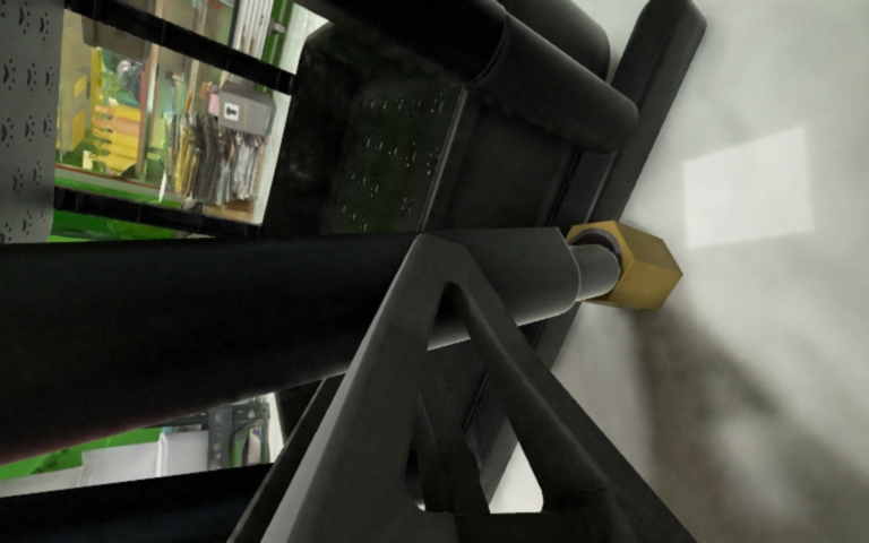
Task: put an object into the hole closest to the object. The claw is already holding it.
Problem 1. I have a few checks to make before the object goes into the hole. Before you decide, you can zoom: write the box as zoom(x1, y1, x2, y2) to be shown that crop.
zoom(430, 120, 710, 400)
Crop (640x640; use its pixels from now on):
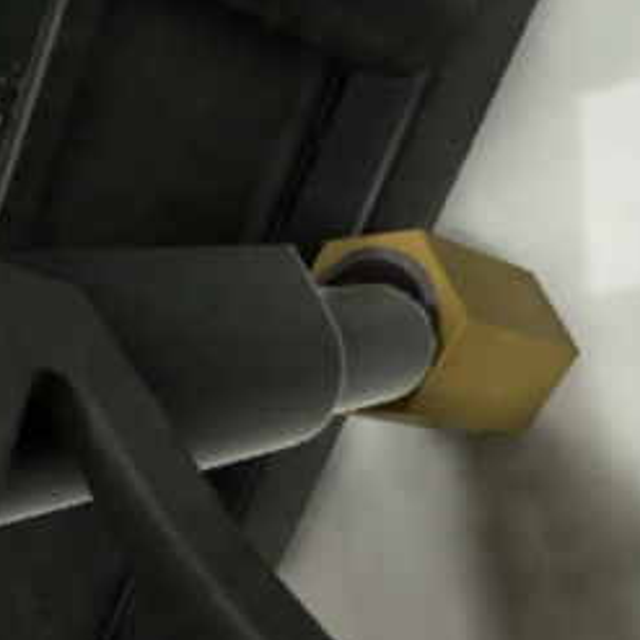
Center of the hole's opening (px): (363, 322)
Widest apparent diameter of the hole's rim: 131 px
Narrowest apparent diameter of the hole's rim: 113 px
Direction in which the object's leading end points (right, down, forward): [0.79, -0.09, 0.60]
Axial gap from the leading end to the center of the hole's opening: 9 mm
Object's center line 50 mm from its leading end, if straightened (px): (184, 293)
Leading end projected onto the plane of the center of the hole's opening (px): (405, 348)
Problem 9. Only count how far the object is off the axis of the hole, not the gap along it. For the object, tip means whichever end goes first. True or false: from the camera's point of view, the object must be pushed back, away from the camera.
True
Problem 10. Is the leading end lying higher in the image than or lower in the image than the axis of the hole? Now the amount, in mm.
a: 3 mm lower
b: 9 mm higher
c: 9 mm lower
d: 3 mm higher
a
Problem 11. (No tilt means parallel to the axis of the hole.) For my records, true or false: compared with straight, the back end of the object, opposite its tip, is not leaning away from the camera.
True
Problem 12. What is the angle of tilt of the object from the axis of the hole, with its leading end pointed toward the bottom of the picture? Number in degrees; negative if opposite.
-12
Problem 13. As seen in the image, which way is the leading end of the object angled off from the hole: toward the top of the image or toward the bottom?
top
